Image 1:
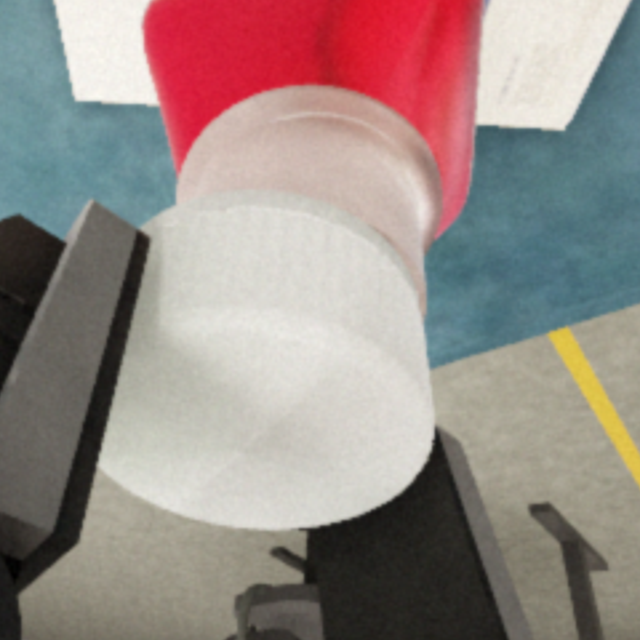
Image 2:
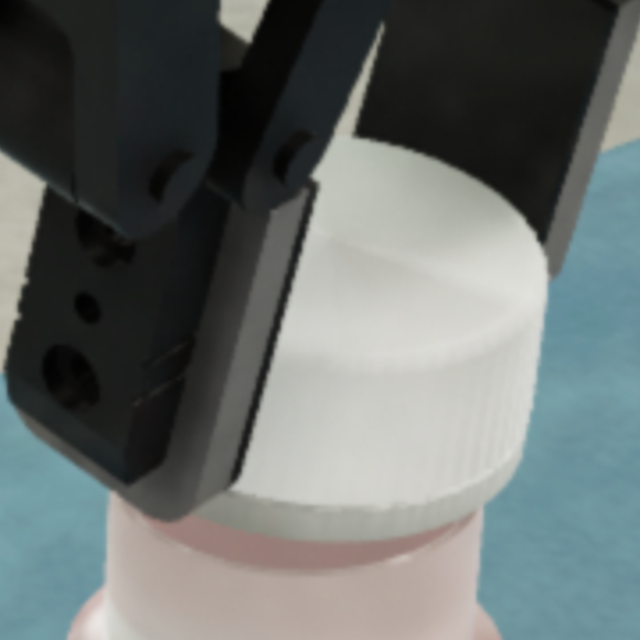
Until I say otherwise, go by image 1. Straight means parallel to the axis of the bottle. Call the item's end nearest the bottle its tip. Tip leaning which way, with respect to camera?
Away from the camera.
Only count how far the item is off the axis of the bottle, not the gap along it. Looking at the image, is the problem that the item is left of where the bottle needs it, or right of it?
It's left of it.
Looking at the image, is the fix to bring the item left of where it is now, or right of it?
The fix is to bring it right.
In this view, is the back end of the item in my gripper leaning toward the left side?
No
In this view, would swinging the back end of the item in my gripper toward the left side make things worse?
No
